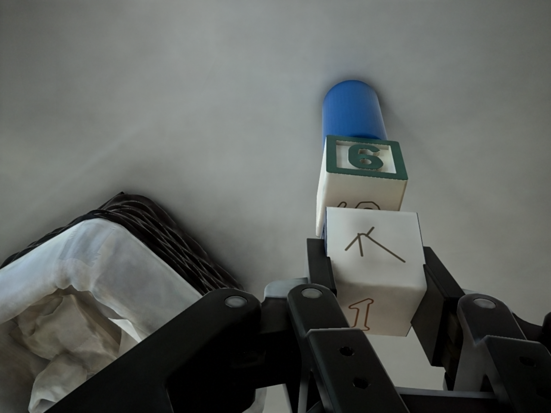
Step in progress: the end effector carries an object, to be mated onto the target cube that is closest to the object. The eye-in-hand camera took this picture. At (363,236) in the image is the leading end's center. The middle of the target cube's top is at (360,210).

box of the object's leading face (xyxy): [315, 205, 417, 264]
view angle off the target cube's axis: 36.2 degrees
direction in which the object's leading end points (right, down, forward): [0.04, -0.74, 0.67]
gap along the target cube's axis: 13.6 mm
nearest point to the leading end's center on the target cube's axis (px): (362,233)
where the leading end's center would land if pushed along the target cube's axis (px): (361,213)
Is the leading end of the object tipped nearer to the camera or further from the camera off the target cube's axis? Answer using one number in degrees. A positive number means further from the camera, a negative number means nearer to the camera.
-12.0
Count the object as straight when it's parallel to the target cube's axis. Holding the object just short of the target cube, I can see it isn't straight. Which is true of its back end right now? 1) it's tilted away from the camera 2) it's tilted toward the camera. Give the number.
1
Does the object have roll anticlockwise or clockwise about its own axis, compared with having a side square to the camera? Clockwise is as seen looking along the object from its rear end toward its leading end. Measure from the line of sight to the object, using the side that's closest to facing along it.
clockwise
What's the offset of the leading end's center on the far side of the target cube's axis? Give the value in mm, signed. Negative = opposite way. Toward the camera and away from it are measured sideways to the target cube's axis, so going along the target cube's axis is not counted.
1.6
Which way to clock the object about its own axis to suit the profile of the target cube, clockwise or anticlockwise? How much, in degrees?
clockwise, 0.6 degrees
